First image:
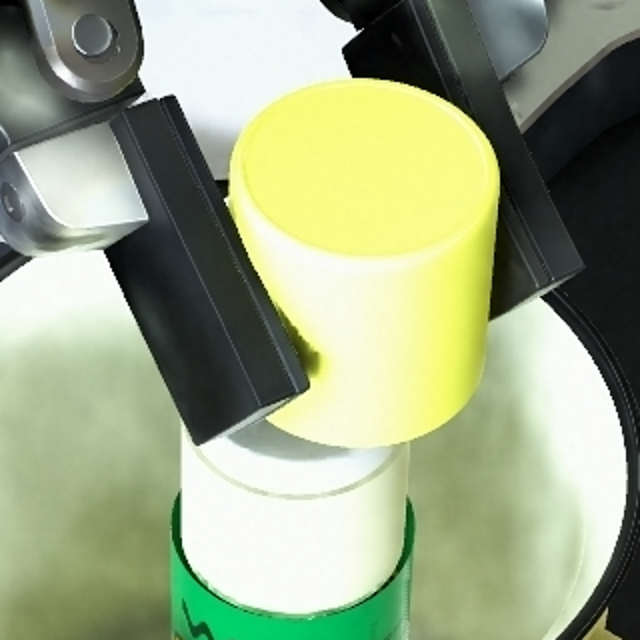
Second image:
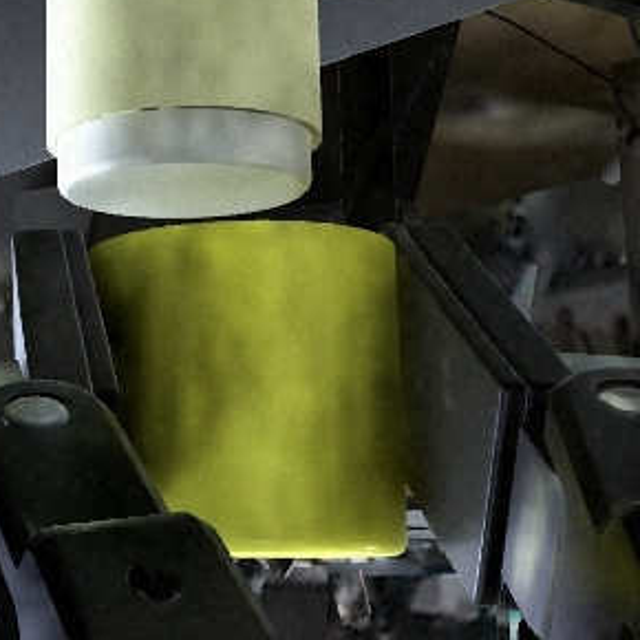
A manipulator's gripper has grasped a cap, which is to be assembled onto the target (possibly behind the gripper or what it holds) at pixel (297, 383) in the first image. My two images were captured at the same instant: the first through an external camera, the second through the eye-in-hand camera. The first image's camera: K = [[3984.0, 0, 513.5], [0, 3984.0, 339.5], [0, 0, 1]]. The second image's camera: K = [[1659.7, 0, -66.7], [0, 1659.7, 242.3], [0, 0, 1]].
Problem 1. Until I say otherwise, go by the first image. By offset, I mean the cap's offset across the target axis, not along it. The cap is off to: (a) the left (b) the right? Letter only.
b

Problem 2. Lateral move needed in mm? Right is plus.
-6.5 mm

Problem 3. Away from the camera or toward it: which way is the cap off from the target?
away
